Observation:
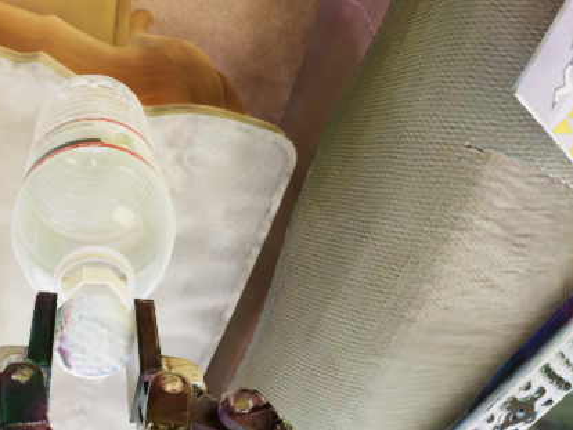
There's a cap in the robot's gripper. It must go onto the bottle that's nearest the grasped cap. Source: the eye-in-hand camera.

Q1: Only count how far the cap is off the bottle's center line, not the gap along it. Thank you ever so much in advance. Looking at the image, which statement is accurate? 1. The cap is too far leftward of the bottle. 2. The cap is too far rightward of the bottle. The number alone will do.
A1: 1
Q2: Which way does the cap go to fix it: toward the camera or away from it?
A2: Toward the camera, 5.9 mm.
